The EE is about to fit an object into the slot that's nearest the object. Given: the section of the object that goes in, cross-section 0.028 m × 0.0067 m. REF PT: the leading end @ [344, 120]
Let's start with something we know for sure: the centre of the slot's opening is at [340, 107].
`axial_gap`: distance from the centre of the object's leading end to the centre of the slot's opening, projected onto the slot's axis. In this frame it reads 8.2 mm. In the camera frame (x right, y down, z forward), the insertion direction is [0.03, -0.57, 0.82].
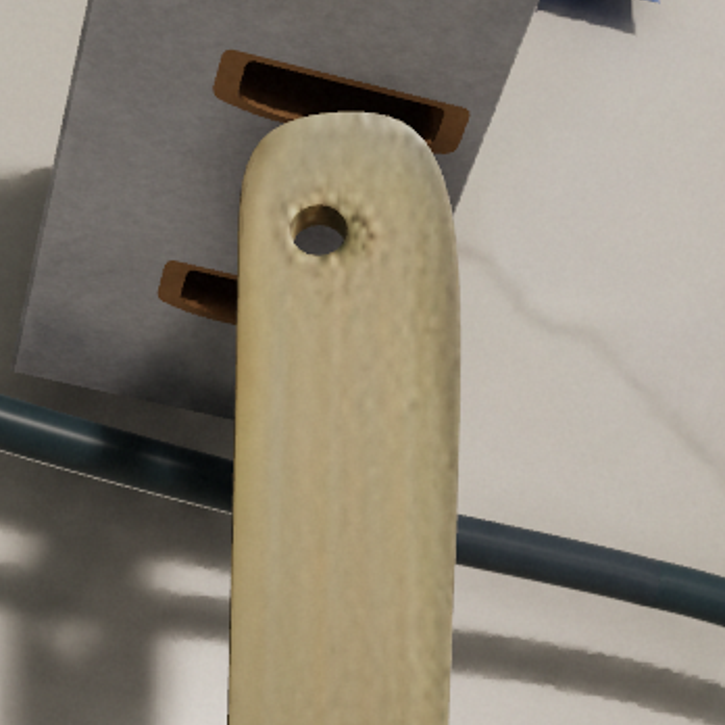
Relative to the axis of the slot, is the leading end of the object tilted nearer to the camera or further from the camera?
Nearer

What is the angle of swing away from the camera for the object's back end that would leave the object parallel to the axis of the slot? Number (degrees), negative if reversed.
-30

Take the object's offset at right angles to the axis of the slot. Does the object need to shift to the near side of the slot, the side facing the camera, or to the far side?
far

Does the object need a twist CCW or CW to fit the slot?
It needs a 16° twist CW.
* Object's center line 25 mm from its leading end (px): [345, 289]
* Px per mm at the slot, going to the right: 7.2
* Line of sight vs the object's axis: 59 degrees
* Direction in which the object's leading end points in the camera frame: [0.01, -0.90, 0.44]
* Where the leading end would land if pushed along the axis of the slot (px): [343, 91]
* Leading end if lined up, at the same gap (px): [340, 136]
